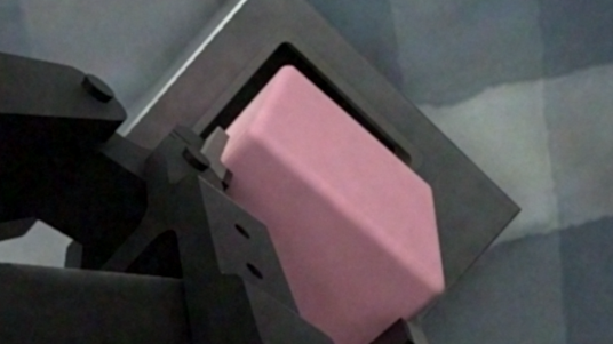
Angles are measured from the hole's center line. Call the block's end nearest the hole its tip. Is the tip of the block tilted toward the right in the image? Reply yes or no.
yes

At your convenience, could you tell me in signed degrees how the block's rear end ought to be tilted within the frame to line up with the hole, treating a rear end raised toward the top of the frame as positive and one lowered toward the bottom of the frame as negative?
+8.1°

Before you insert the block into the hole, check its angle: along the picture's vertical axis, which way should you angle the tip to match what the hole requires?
Down

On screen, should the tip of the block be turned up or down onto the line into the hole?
down

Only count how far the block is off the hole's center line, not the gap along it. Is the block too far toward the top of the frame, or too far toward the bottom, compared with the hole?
Too far toward the bottom

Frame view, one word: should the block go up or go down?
up

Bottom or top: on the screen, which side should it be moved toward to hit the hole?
top

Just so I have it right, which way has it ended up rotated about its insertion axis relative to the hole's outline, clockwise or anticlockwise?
Anticlockwise

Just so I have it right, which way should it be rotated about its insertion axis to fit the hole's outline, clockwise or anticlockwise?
Clockwise

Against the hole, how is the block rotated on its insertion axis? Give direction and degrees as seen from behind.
Anticlockwise 2.6°
